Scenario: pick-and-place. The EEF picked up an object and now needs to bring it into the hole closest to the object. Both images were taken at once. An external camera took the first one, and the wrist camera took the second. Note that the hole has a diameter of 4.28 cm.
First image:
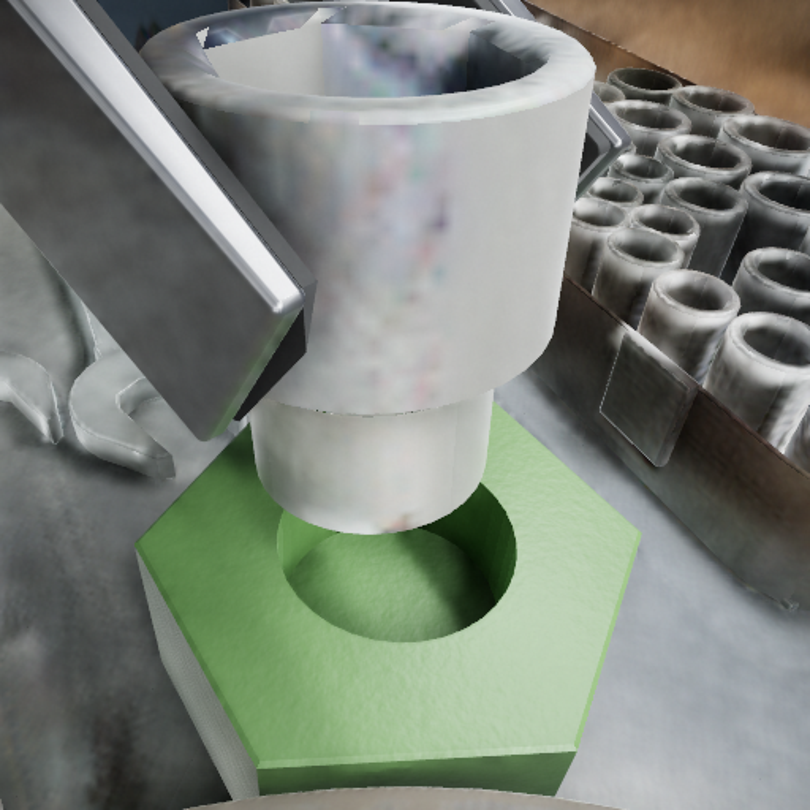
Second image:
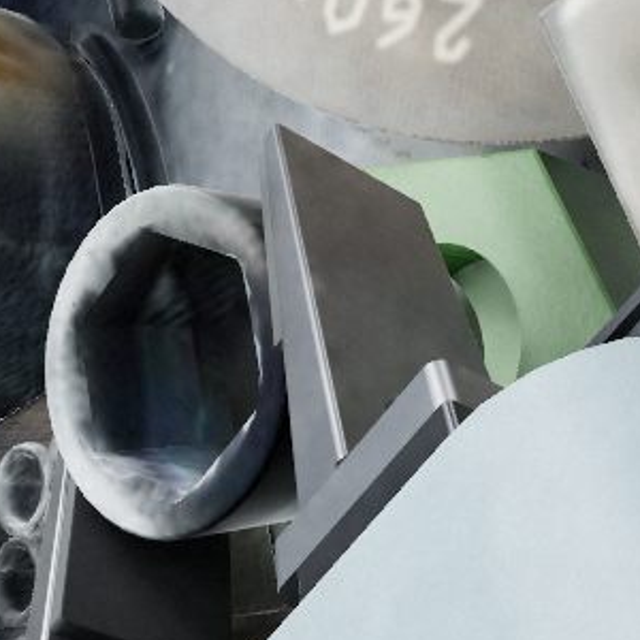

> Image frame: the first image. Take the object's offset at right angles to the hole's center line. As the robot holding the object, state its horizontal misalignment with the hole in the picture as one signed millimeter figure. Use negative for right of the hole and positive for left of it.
+5.9 mm

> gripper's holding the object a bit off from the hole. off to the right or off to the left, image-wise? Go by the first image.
to the left

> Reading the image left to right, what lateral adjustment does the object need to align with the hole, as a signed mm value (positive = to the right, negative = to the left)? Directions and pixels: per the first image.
+5.9 mm

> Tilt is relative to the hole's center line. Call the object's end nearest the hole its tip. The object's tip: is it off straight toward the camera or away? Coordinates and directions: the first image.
Toward, by 3.6°.

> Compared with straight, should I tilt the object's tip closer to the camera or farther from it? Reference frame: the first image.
Farther from the camera.

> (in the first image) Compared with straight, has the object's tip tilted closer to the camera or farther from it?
Closer to the camera.

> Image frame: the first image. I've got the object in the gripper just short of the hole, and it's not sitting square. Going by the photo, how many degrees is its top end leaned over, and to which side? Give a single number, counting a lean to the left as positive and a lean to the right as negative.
3.5°

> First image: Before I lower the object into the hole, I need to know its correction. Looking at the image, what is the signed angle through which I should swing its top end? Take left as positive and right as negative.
-3.5°

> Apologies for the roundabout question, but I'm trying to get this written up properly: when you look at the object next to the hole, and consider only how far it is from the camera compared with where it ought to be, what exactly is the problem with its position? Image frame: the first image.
It's too far from the camera

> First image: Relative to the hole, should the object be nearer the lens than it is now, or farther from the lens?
Nearer
